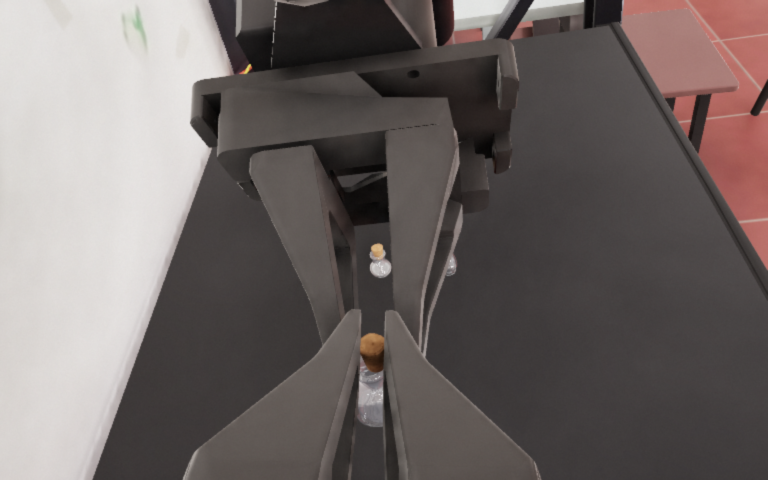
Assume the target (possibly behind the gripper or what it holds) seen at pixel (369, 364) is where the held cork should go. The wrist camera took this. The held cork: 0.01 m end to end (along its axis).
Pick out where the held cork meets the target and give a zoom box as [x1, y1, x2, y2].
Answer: [330, 310, 430, 410]
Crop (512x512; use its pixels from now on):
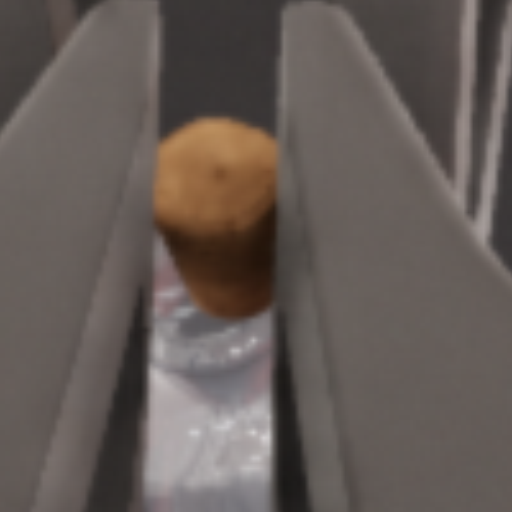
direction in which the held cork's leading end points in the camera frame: [0.15, 0.73, 0.67]
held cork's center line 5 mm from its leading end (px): (226, 230)
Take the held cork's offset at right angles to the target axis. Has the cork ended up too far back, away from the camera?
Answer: No
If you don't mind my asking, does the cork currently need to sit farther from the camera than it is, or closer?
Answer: farther
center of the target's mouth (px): (204, 279)
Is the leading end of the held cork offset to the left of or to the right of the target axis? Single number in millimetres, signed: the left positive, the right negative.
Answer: -1.8
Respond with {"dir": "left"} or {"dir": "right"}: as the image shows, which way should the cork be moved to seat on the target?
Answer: {"dir": "left"}
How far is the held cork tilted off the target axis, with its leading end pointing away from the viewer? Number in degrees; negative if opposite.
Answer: -1
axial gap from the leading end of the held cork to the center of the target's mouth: 1.9 mm
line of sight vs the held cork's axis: 37 deg
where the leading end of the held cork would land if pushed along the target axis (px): (247, 307)
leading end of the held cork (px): (241, 286)
